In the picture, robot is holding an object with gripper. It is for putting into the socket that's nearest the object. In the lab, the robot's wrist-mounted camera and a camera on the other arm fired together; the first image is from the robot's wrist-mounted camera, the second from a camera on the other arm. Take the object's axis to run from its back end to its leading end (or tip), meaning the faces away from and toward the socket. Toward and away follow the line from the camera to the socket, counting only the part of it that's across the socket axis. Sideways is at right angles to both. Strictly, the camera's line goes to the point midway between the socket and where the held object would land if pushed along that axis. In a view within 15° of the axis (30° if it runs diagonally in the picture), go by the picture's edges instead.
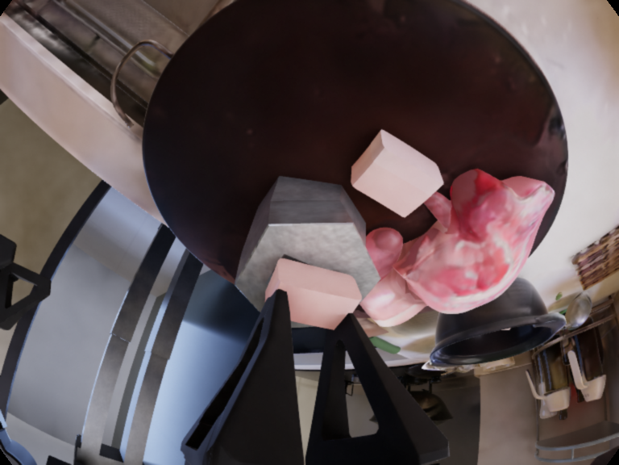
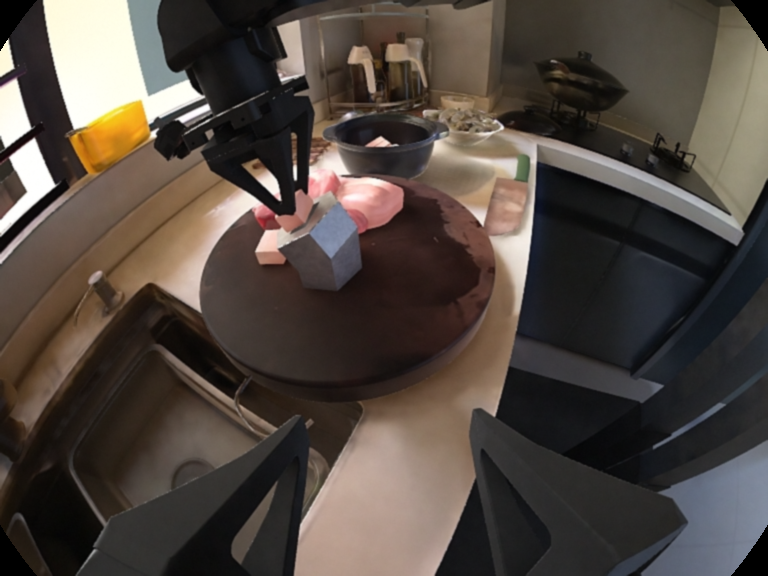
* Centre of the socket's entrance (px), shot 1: (309, 283)
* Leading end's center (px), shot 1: (309, 282)
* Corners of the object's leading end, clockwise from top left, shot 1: (280, 254), (352, 275), (334, 304), (266, 288)
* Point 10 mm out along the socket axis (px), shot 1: (311, 296)
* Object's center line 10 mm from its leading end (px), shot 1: (312, 295)
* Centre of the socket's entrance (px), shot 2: (304, 217)
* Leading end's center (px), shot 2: (301, 217)
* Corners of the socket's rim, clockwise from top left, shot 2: (303, 209), (320, 200), (306, 226), (288, 235)
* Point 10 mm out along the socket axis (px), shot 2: (297, 209)
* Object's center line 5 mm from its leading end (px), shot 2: (297, 213)
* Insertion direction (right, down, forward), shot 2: [0.50, 0.63, 0.60]
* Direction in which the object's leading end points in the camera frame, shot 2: [0.49, 0.64, 0.59]
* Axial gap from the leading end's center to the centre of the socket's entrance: 2 mm
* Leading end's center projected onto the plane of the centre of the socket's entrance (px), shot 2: (302, 219)
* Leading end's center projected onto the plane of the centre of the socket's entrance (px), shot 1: (309, 279)
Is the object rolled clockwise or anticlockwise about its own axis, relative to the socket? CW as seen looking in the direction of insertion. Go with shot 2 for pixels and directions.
Anticlockwise
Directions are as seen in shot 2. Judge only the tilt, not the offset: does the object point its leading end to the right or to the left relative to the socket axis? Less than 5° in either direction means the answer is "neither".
neither
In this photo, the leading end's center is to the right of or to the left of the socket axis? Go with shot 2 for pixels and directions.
Left
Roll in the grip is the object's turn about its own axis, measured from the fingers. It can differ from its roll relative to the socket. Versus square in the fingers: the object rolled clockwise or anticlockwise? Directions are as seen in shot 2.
Anticlockwise
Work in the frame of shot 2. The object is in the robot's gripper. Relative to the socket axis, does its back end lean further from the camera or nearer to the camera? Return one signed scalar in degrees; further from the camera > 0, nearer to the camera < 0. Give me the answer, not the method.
0
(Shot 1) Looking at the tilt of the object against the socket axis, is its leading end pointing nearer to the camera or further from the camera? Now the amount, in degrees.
1° nearer
